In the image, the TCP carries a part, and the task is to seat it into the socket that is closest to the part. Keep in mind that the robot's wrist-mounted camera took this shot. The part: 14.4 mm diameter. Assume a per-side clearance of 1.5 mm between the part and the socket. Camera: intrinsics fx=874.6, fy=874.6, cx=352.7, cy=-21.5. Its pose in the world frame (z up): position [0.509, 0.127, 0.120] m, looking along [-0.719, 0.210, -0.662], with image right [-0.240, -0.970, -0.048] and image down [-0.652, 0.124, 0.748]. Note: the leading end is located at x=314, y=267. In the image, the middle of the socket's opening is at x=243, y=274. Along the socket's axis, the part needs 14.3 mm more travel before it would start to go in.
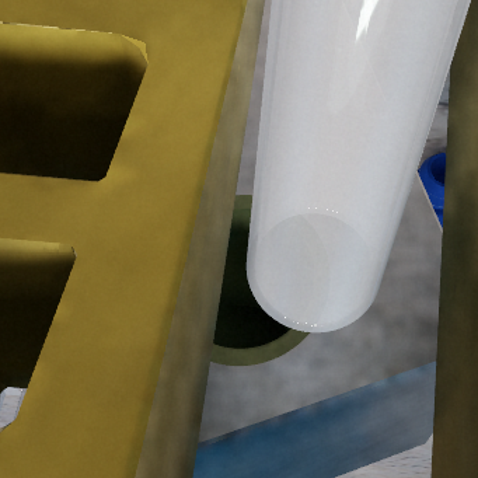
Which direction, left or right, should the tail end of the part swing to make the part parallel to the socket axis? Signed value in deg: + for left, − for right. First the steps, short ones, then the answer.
Leading end at x=314, y=267
30 mm back along its center line: x=350, y=90
If it were straight, that would be at x=345, y=116
The difference has a component of 3.4 px right
At about 12.15 px/mm, that's 3.4 / 12.15 = 0.3 mm
Its tail end leans asin(0.3 / 30) = 1° that way, so its leading end points left
So: 1

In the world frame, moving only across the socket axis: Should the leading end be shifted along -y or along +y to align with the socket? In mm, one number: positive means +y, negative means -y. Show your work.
Move right ≈ -7.9 mm, along [-0.35, -0.94, 0.02]
Move to the far side ≈ 4.2 mm, along [-0.01, -0.02, -1.00]
y: -7.9 × -0.94 + 4.2 × -0.02 = 7.3 mm
So: 7.3

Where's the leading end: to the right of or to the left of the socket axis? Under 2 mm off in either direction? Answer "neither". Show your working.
Leading end at x=314, y=267, socket at x=243, y=274
Gap along the axis ≈ 14.3 mm
Pushed straight in, it lands at x=304, y=316
Its miss has a component of 65.7 px right
Scale that way ≈ 8.32 px/mm
Offset = 65.7 / 8.32 = 7.9 mm
So: right

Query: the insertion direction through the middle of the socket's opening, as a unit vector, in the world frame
[-0.94, 0.35, 0.00]

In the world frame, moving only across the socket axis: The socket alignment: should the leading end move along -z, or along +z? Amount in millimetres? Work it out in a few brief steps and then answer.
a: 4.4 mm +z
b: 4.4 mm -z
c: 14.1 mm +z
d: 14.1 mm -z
Move right ≈ -7.9 mm, along [-0.35, -0.94, 0.02]
Move to the far side ≈ 4.2 mm, along [-0.01, -0.02, -1.00]
z: -7.9 × 0.02 + 4.2 × -1.0 = -4.4 mm
So: b

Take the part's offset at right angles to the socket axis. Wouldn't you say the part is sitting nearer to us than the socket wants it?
Yes

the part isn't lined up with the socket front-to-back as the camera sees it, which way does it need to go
back, away from the camera

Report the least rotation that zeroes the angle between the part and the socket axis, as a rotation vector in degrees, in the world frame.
[-2, -5, 1]

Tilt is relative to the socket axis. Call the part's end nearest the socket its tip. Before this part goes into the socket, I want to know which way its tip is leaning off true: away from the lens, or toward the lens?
Toward the lens

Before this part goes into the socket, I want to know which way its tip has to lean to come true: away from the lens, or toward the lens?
Away from the lens
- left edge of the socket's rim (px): x=171, y=266
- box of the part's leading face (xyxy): [246, 207, 381, 334]
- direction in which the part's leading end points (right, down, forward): [-0.13, 0.72, 0.68]
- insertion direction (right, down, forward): [-0.12, 0.65, 0.75]
